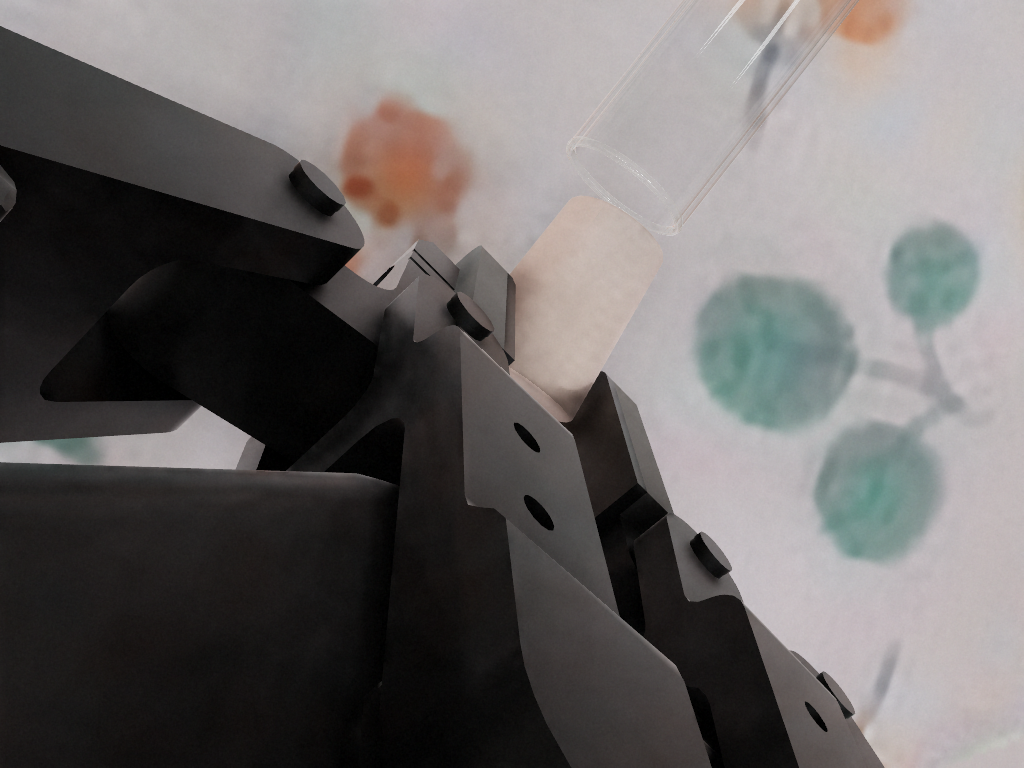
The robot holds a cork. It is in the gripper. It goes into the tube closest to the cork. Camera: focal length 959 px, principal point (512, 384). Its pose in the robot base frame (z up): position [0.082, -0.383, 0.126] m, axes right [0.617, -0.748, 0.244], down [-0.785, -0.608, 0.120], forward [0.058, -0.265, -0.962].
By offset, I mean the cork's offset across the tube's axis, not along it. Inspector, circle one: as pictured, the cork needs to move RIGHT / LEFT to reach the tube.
Left
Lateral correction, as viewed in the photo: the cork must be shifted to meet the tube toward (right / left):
Left
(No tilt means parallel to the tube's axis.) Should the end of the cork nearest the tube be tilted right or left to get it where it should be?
right
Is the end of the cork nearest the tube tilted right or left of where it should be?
left
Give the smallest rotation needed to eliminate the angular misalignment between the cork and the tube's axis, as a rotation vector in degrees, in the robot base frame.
[0, -7, -2]
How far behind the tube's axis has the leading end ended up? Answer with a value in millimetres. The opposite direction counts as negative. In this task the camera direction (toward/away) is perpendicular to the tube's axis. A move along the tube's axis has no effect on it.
+4.2
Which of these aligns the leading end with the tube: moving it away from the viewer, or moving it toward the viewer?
Toward
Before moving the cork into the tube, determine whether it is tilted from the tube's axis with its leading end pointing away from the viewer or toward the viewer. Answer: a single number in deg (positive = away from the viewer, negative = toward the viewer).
+6
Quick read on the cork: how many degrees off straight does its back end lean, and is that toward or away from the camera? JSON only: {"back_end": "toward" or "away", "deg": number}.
{"back_end": "toward", "deg": 6}
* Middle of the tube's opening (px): (621, 190)
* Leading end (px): (617, 229)
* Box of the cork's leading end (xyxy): [569, 192, 666, 264]
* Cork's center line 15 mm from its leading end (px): (559, 314)
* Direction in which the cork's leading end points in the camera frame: [0.56, -0.81, 0.16]
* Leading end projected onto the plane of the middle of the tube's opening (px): (632, 210)
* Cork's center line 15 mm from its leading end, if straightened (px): (552, 312)
